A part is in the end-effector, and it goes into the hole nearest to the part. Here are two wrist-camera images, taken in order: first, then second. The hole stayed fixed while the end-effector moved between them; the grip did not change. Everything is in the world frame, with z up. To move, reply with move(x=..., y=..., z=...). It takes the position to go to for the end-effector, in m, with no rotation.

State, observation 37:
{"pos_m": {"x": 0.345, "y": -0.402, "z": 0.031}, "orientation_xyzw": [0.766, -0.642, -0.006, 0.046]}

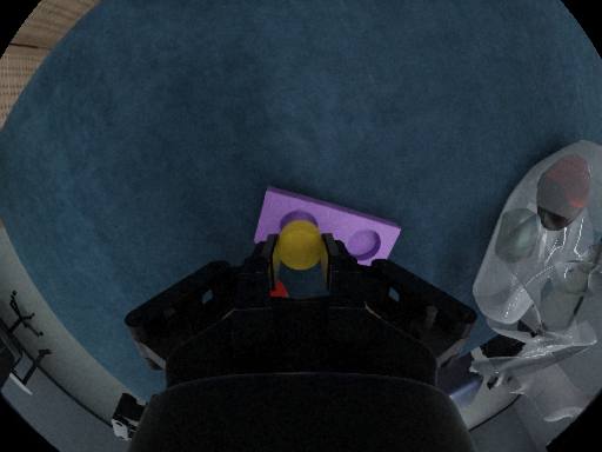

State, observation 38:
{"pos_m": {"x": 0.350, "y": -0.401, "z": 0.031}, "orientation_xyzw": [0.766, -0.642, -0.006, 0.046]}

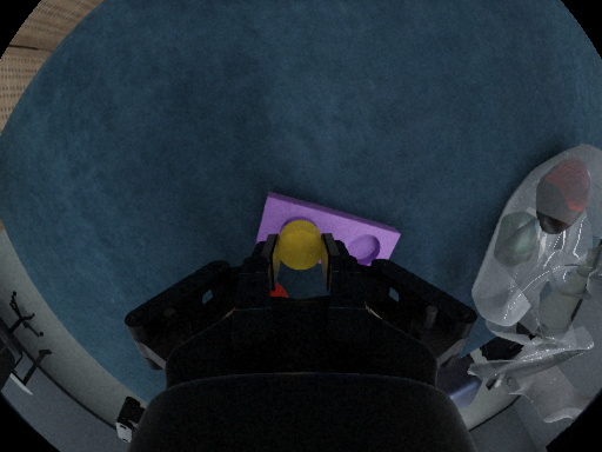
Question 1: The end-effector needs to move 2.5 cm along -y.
move(x=0.350, y=-0.426, z=0.031)
